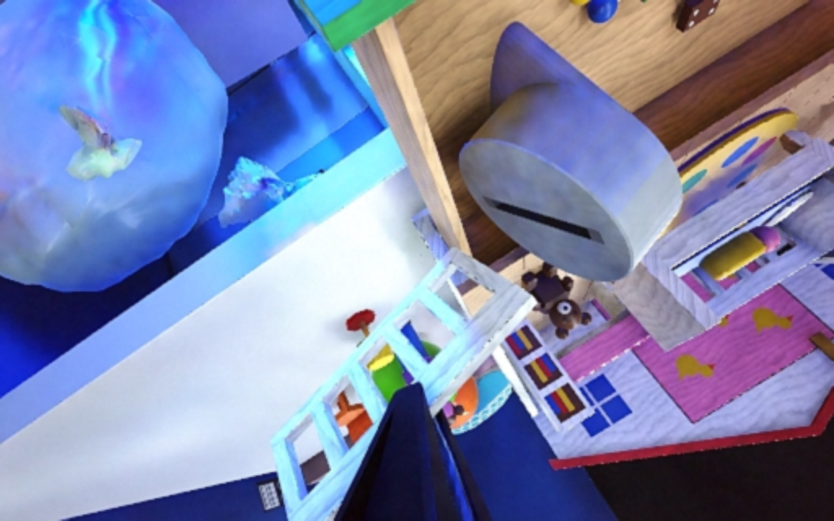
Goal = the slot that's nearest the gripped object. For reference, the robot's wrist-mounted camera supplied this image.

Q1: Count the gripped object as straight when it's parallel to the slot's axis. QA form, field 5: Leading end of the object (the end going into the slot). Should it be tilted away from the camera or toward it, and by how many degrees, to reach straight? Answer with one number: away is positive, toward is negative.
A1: 3°
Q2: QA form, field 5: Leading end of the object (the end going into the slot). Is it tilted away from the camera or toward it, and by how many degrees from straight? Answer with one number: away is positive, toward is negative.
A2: -3°
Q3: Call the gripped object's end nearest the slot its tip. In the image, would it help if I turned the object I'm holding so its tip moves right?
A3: No
